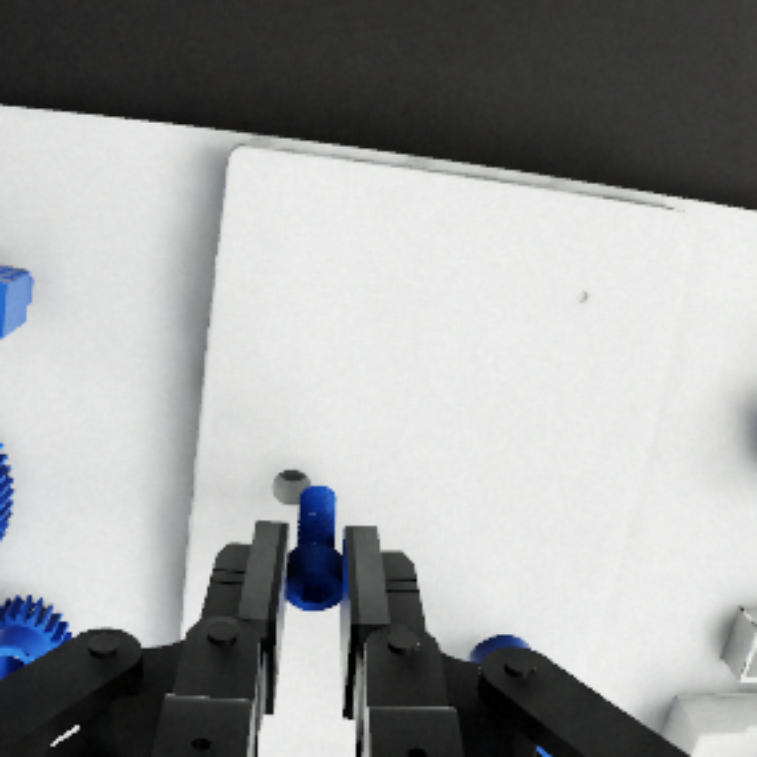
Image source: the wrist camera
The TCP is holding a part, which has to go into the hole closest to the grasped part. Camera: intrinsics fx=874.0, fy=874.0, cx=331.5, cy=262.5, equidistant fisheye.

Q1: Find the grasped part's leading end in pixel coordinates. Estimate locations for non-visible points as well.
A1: (318, 497)
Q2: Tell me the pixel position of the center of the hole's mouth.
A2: (291, 487)
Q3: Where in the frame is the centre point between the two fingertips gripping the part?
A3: (313, 580)
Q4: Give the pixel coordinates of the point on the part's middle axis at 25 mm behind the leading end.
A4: (314, 580)
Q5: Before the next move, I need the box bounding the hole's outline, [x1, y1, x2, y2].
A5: [272, 470, 310, 505]
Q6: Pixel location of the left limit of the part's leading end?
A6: (299, 496)
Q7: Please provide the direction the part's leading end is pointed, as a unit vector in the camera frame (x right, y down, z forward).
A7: [0.02, -0.47, 0.88]
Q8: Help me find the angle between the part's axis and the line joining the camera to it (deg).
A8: 43°
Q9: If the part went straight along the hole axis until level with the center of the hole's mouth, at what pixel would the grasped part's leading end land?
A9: (318, 489)
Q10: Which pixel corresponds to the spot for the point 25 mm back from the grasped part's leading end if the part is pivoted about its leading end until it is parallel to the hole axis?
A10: (318, 549)
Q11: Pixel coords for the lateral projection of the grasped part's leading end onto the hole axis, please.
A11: (291, 496)
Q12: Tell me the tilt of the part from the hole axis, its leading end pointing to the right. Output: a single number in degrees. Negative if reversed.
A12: 1
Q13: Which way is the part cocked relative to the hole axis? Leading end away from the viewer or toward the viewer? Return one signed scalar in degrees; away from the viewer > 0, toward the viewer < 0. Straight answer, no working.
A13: -19
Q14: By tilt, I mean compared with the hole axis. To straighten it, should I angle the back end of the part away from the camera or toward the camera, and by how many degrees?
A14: Toward the camera, 19 degrees
